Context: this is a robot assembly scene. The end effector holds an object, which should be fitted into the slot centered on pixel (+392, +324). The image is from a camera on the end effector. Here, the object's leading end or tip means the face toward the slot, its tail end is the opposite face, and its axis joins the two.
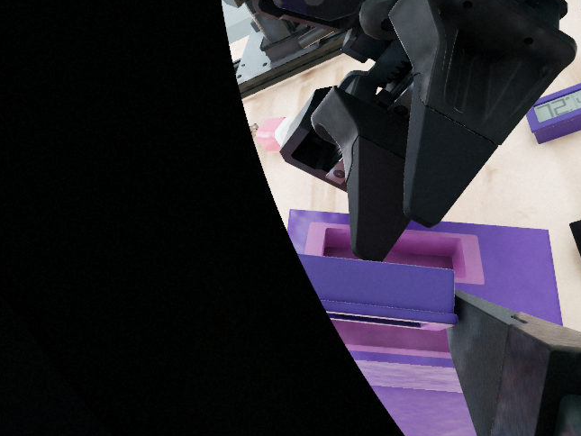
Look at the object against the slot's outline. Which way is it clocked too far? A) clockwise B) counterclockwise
A
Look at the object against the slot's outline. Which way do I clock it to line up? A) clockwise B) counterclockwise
B
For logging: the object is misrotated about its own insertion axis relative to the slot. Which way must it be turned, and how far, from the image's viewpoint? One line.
counterclockwise 2 degrees
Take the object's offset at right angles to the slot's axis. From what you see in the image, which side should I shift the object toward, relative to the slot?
The right
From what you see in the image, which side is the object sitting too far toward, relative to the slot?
The left
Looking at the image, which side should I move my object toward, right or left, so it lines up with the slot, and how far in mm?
Right, 16.4 mm
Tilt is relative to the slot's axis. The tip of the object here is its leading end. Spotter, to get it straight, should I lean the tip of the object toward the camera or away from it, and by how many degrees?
Toward the camera, 14°
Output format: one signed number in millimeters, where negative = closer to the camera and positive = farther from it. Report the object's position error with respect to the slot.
-9.8
